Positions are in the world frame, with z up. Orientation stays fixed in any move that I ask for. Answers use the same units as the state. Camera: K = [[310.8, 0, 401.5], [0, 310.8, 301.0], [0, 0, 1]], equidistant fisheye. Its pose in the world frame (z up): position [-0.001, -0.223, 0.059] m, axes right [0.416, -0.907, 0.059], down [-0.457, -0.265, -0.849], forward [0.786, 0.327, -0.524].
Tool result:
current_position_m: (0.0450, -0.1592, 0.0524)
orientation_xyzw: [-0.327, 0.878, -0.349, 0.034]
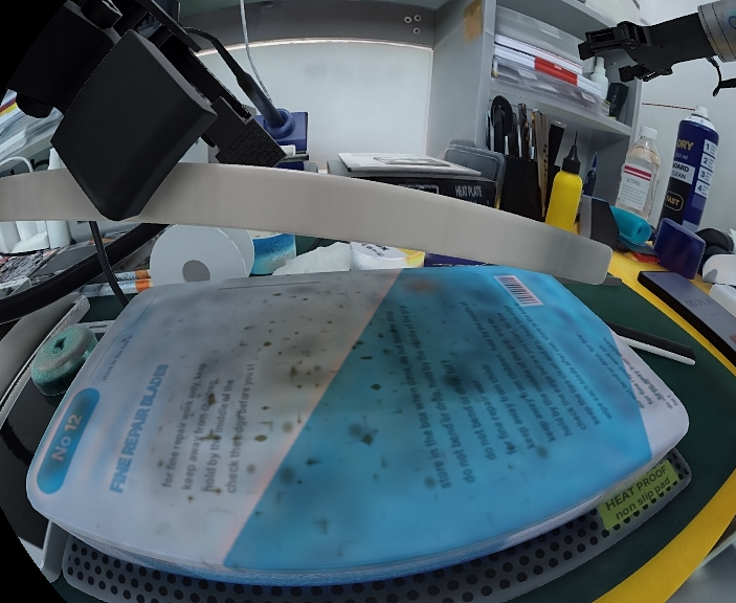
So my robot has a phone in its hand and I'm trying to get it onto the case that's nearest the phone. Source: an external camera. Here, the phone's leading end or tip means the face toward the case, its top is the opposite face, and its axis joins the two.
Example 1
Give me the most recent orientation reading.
[-0.327, 0.878, -0.349, 0.034]
